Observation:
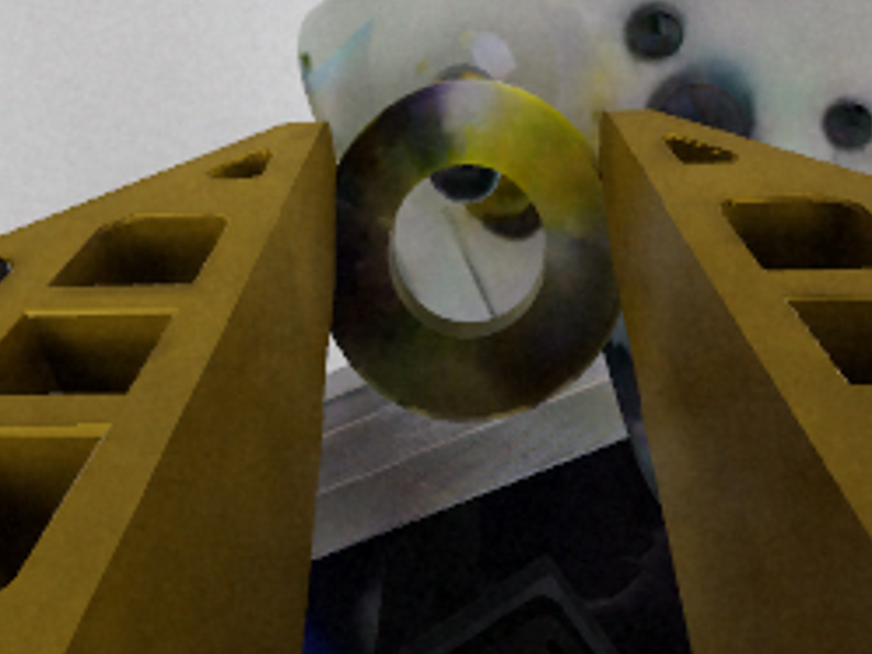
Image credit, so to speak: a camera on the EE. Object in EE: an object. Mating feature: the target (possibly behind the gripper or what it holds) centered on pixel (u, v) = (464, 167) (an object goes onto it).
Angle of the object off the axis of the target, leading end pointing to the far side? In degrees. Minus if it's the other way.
11

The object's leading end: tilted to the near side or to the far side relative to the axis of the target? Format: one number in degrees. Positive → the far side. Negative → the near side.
11

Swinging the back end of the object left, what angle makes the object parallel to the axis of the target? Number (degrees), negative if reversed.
0

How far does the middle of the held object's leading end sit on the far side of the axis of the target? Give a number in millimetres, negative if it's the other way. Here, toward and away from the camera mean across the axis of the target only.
-0.2
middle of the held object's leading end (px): [464, 236]
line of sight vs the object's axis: 13°
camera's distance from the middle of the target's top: 12.6 cm
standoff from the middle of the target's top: 23.5 mm
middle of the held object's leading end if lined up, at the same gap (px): [462, 238]
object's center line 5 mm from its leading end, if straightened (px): [464, 256]
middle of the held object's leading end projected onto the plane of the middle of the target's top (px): [465, 166]
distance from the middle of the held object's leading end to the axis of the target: 0.3 mm
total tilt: 11°
